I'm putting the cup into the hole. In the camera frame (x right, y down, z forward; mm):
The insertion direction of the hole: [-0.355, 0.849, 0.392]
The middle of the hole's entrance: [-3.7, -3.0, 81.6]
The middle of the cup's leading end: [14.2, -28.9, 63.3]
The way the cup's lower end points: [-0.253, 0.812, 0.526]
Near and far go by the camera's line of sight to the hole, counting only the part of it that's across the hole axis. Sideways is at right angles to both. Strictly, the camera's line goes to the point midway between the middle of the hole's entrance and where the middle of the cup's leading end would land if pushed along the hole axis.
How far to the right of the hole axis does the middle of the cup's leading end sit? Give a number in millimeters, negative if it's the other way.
6.4
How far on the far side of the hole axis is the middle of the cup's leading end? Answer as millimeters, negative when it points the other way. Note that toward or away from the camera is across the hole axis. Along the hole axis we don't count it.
-4.9
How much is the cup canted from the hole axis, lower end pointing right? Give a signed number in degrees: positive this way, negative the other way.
5
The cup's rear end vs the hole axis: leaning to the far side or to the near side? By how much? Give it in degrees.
Near side, 9 degrees
